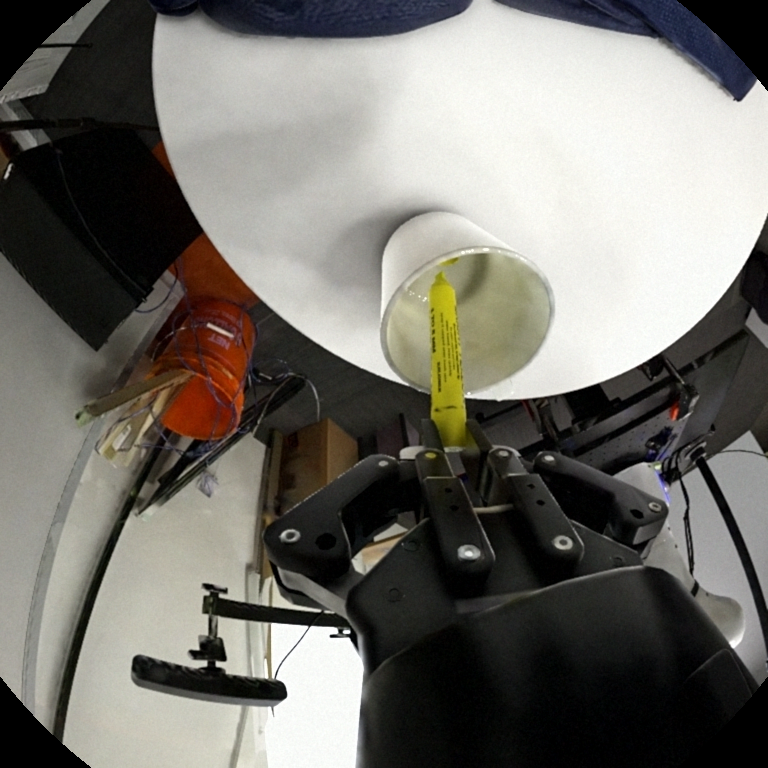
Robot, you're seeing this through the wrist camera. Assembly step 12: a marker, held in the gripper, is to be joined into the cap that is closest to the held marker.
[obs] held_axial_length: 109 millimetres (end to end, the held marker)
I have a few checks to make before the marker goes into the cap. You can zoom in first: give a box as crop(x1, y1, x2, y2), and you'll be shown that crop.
crop(400, 230, 500, 330)
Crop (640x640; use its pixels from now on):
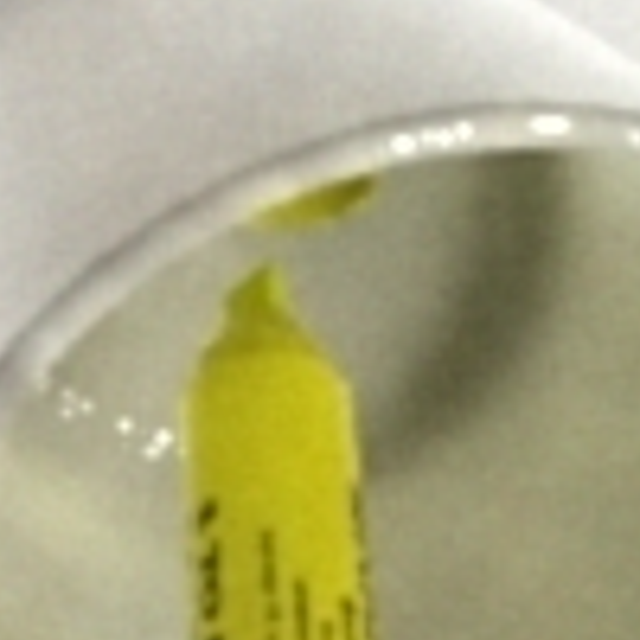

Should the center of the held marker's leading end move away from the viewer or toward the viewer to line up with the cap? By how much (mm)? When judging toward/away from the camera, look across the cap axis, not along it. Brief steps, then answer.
Leading end at (258, 267), cap at (299, 192)
Gap along the axis ≈ 5.4 mm
Pushed straight in, it lands at (249, 218)
Its miss has a component of 17.2 px away from the viewer
Scale that way ≈ 4.29 px/mm
Offset = 17.2 / 4.29 = 4.0 mm
Answer: 4.0 mm toward

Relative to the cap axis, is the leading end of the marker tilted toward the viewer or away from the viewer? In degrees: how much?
14° away

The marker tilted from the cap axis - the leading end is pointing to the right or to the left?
Right
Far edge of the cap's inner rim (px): (304, 223)
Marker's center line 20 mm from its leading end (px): (272, 434)
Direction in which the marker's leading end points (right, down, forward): [0.02, -0.95, 0.32]
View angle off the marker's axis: 52°
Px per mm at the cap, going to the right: 10.3
